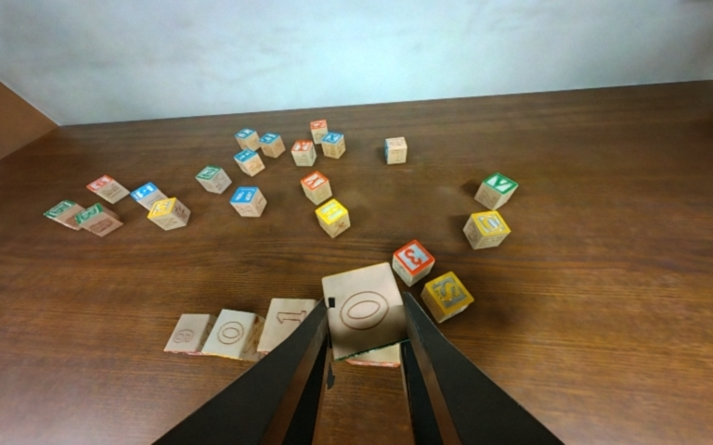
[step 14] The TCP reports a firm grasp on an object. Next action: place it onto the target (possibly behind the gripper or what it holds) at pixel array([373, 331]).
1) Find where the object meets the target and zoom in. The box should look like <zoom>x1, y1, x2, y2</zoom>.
<zoom>300, 260, 440, 400</zoom>
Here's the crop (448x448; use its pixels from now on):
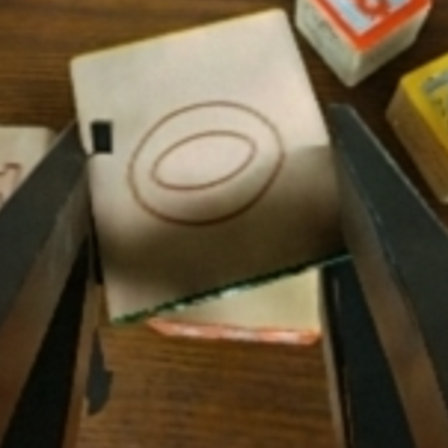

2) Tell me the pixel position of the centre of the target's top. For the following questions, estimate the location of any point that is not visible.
(234,228)

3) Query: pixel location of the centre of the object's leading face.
(203,187)

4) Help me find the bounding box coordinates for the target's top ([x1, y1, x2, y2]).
[145, 139, 322, 336]

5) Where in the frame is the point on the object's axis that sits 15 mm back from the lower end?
(205,168)

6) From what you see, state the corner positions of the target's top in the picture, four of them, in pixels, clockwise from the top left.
(160,139), (312,145), (322,336), (145,324)

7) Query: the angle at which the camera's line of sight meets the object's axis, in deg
9

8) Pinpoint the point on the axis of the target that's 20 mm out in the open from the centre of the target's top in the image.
(230,204)

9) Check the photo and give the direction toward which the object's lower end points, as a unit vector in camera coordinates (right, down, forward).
[0.01, 0.55, 0.83]

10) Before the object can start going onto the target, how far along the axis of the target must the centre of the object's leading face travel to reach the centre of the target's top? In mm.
Hard to tell when looking along the axis: probably 9 to 24 mm. A look from the side would help.

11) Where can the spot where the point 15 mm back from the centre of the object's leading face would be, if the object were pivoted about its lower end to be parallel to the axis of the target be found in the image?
(196,161)

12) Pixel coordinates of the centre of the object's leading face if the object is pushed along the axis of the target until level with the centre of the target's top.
(210,213)

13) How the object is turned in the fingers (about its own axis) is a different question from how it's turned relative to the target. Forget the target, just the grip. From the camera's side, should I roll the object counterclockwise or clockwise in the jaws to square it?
clockwise

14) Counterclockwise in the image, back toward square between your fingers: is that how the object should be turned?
No

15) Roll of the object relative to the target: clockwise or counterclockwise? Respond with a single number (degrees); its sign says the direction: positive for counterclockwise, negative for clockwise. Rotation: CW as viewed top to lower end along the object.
+17

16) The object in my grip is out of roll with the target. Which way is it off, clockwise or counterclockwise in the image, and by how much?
Counterclockwise, by 17°.

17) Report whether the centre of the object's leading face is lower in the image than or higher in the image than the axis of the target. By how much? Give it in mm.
3 mm higher

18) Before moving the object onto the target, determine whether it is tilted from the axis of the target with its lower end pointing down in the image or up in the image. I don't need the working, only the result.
Up

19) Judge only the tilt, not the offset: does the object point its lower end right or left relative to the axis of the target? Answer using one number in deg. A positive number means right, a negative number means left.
-5

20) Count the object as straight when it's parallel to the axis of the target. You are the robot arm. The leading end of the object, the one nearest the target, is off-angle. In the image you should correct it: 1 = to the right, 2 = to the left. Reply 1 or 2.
1
